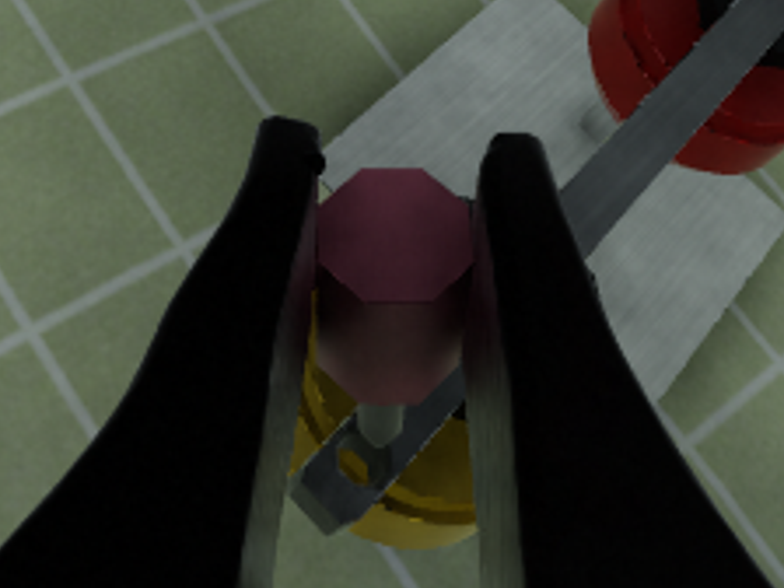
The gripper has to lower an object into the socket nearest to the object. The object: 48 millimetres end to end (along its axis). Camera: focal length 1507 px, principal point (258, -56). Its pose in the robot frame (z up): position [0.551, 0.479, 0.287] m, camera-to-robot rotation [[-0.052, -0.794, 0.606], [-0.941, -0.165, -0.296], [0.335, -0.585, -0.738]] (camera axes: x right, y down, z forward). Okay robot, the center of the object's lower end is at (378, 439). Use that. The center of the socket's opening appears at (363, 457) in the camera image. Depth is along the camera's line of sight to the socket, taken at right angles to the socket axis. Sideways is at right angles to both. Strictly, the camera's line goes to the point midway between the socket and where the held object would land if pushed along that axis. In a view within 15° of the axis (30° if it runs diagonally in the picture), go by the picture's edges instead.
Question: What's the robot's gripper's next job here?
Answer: Tilt the object's rear end 16 degrees down in the image and 14 degrees away from the camera, pivoting on its leading end. Then guide it straight in.
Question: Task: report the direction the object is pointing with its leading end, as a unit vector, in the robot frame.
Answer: [-0.07, -0.36, -0.93]
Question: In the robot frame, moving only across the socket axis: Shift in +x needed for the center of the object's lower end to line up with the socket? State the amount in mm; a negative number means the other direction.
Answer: -0.6
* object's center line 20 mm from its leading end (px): (384, 364)
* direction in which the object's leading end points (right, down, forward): [0.03, 0.66, 0.75]
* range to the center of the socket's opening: 19.5 cm
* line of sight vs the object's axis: 23 degrees
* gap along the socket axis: 4.6 mm
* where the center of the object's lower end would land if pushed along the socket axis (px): (363, 452)
